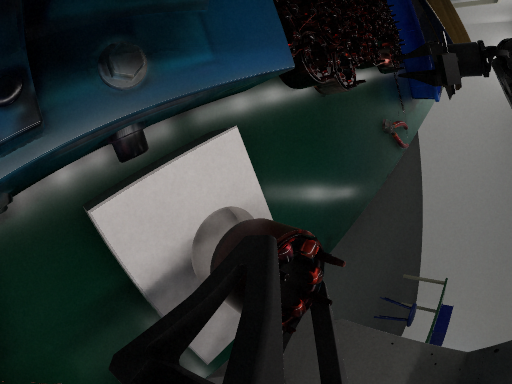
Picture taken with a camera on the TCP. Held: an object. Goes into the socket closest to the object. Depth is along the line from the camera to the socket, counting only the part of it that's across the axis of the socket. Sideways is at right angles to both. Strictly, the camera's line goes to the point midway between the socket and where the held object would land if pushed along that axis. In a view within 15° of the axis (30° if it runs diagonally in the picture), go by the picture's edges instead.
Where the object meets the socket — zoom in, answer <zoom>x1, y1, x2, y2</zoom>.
<zoom>150, 130, 350, 330</zoom>
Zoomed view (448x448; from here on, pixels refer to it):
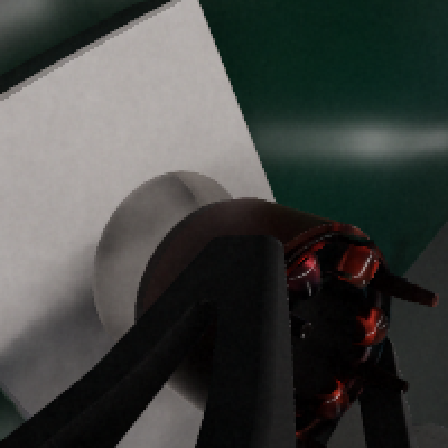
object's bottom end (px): [219, 295]
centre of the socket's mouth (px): [177, 268]
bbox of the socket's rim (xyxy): [92, 170, 248, 359]
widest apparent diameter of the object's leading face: 194 px
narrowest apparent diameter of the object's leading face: 139 px
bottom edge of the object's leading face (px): [180, 382]
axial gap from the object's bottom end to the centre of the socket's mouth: 17.3 mm
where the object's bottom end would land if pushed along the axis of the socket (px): [174, 278]
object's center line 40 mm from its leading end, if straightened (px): [359, 342]
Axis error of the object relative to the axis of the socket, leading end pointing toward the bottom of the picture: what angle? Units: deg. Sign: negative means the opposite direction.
-5.1
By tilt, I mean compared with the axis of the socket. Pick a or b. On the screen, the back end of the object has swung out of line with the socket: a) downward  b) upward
a
